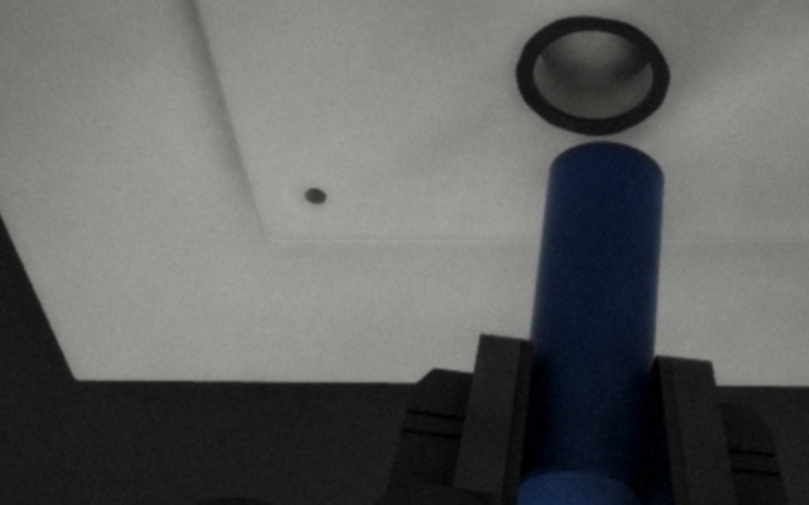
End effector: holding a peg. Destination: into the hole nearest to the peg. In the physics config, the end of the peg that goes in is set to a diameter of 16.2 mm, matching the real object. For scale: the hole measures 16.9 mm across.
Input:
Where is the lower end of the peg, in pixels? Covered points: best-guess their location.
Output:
[606, 176]

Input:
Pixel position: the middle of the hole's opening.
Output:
[593, 78]

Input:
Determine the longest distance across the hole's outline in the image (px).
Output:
119 px

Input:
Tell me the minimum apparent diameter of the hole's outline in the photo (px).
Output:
91 px

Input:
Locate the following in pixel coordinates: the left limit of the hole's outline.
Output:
[533, 74]

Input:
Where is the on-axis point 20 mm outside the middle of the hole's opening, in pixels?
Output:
[586, 174]

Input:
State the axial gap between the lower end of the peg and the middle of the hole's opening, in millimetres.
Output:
14.2 mm

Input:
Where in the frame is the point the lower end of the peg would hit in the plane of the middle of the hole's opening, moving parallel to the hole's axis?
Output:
[610, 109]

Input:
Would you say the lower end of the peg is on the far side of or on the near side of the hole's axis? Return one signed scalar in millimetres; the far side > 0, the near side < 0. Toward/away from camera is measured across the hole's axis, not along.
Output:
5.7

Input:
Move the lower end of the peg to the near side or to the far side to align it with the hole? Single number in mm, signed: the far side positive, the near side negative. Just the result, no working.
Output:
-5.7

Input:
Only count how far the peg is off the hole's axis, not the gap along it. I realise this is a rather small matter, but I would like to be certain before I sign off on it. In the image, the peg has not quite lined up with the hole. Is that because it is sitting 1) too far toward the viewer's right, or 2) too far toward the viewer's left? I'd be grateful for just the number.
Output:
1

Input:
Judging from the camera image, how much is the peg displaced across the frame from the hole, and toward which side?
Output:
2.8 mm toward the right

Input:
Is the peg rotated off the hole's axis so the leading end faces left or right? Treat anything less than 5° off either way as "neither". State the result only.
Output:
neither

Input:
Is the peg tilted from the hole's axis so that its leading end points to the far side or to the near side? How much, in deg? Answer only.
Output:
near side, 7.4°

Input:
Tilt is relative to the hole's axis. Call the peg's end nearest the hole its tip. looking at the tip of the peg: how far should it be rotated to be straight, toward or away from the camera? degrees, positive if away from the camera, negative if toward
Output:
+7.4°

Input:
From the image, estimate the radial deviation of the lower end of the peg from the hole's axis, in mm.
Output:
6.3 mm
